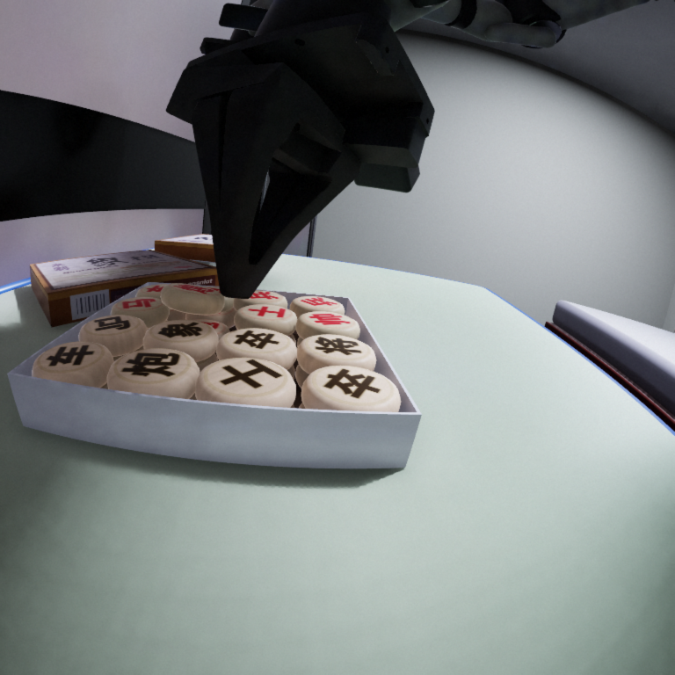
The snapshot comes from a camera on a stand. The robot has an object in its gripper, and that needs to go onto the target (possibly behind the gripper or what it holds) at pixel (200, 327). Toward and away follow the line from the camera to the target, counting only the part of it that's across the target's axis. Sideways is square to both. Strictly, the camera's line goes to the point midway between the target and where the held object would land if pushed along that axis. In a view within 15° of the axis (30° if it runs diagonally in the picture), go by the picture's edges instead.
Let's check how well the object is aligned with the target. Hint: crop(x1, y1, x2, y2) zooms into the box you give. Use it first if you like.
crop(130, 240, 270, 380)
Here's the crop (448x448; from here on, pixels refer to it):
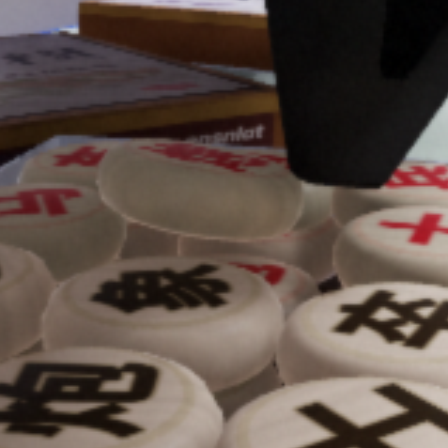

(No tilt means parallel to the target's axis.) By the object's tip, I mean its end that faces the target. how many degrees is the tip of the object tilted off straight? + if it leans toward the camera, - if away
+5°

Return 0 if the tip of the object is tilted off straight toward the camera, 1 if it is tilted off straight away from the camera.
0

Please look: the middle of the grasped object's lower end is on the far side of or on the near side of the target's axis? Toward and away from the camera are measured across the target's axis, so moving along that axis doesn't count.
near side

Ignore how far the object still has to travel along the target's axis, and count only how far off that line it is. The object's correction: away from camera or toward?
Away from the camera.
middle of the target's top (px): (224, 279)
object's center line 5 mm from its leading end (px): (202, 180)
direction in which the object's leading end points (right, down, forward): [-0.25, 0.95, 0.20]
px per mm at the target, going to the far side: 2.6
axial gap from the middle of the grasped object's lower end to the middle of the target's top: 8.8 mm
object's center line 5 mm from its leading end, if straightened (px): (195, 180)
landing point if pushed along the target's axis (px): (196, 285)
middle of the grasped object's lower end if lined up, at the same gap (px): (224, 214)
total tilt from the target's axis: 11 degrees
